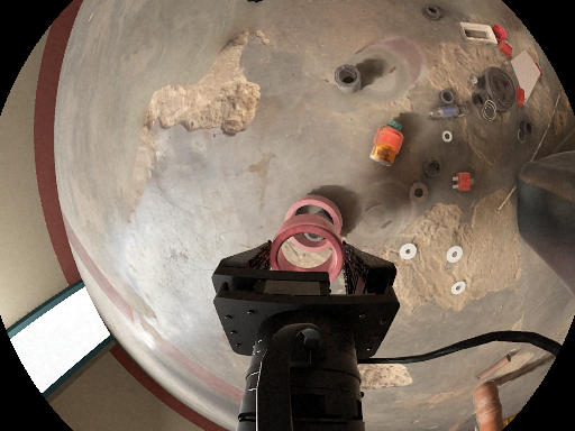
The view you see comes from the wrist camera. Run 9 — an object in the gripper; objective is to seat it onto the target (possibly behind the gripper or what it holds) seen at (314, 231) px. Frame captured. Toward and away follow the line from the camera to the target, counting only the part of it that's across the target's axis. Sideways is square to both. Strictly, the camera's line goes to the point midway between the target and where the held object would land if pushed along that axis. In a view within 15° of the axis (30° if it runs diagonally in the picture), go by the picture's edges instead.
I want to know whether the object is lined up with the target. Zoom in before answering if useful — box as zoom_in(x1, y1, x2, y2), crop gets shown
zoom_in(230, 180, 350, 300)
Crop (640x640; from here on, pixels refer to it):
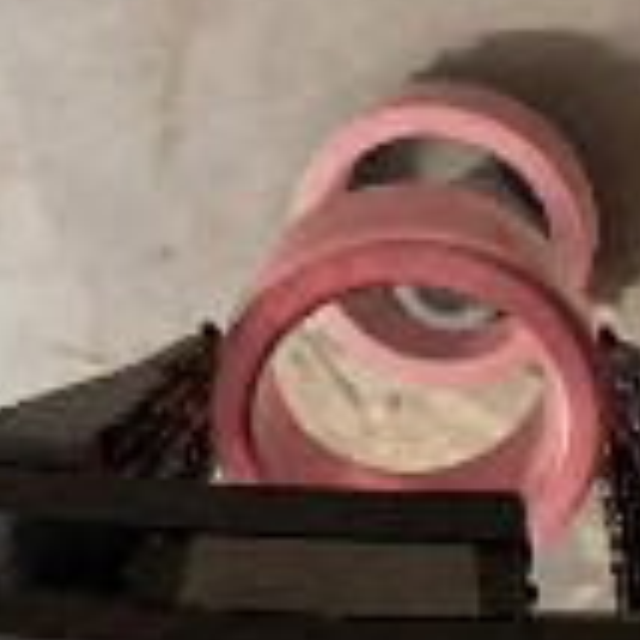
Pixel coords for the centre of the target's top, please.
(449, 274)
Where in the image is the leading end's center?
(410, 352)
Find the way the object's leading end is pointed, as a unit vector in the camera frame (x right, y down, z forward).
[0.09, -0.32, 0.94]
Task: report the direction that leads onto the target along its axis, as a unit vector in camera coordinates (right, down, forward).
[0.33, -0.32, 0.89]
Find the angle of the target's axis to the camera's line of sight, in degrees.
26.2
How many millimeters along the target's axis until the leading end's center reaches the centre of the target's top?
Hard to tell at this size: about 31 to 57 mm. A closer look would help.
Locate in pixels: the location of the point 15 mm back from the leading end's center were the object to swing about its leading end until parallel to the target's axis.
(389, 389)
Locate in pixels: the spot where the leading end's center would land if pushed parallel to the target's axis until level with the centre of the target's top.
(452, 276)
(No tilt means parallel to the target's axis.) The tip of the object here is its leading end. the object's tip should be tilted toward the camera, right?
yes
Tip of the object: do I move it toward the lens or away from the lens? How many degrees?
Toward the lens, 6.5°
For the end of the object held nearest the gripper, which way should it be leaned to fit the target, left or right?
left
